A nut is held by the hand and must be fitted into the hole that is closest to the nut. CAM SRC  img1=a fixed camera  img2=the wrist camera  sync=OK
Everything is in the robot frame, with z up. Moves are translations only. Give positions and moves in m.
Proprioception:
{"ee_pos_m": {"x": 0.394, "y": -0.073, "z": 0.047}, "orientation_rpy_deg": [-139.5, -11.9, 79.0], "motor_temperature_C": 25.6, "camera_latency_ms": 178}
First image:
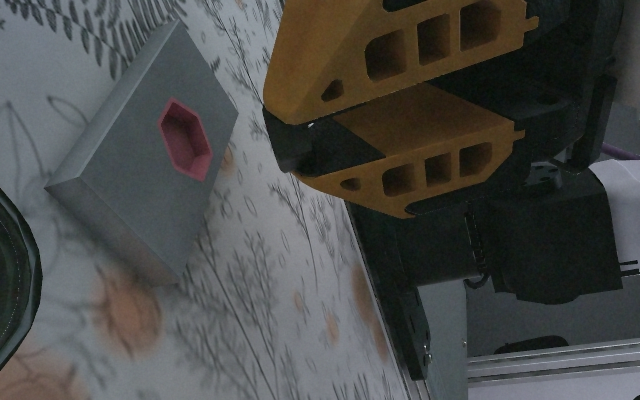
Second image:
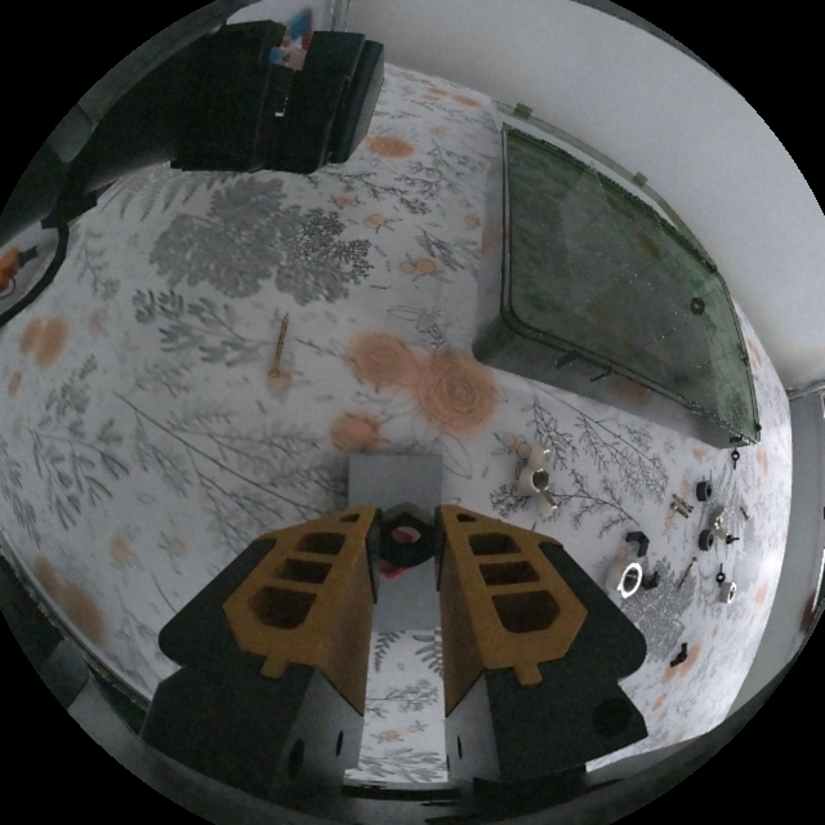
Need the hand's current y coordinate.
-0.073 m
